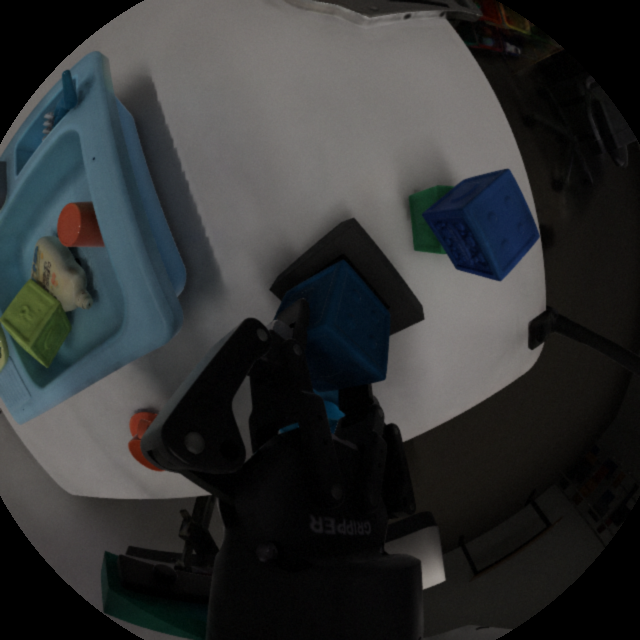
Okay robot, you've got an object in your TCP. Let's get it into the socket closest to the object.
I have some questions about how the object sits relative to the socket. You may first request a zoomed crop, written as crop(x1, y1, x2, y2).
crop(230, 190, 430, 390)
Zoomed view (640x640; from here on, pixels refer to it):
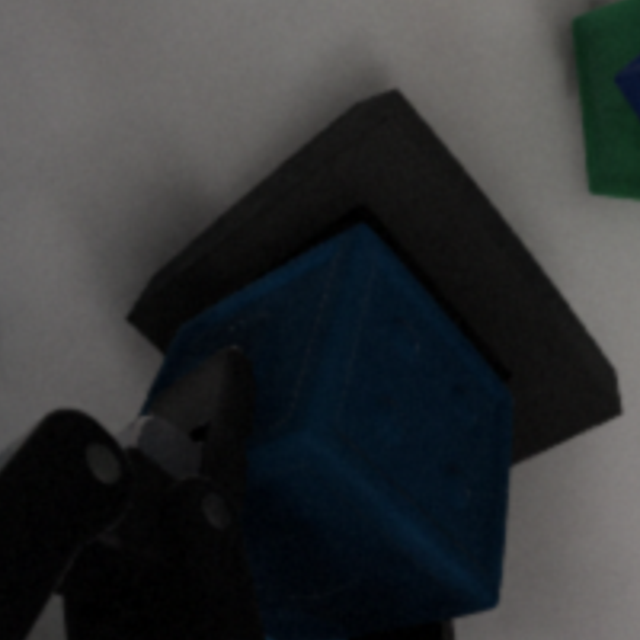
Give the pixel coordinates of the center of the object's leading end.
x=345, y=357
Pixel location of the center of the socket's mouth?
x=349, y=350
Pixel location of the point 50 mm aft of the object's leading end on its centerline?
x=295, y=550
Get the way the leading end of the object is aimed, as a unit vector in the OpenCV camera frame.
[0.22, -0.74, 0.63]
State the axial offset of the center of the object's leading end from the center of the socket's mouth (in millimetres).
12.5 mm
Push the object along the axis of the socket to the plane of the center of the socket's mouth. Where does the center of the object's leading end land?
x=353, y=325
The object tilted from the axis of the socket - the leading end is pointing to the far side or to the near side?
Near side
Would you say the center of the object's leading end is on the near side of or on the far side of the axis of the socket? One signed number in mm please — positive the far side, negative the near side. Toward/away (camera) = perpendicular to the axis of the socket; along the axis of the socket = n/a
-7.2
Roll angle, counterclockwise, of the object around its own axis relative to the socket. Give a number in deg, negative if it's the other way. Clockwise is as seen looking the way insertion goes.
-3
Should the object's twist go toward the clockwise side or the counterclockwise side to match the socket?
counterclockwise
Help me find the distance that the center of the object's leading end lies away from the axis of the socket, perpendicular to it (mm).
7.2 mm
